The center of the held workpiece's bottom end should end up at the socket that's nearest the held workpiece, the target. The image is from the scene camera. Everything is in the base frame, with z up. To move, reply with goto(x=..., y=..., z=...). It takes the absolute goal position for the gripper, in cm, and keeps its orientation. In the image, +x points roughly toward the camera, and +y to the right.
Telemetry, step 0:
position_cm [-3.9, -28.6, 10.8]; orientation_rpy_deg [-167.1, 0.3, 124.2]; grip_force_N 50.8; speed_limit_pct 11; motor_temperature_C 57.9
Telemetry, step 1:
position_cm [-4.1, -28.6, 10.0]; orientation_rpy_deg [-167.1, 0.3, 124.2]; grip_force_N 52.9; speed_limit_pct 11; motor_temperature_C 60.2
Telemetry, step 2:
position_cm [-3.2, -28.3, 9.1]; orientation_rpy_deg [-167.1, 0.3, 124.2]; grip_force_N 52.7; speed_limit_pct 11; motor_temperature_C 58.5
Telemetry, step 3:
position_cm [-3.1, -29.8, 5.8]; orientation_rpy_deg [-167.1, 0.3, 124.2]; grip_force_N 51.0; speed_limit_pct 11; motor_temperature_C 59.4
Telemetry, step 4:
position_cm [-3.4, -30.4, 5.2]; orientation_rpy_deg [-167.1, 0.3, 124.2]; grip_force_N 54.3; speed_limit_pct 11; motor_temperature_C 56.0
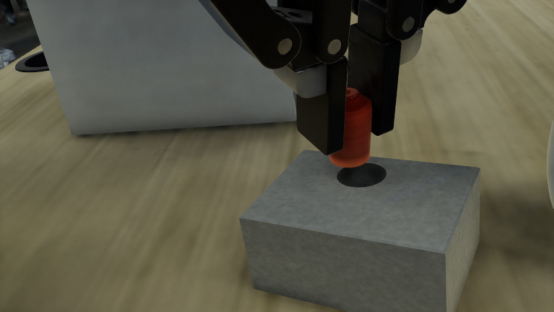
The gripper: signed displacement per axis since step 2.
[-0.2, -2.1, -3.9]
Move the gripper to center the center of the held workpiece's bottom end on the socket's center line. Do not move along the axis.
goto(x=-3.0, y=-30.0, z=5.2)
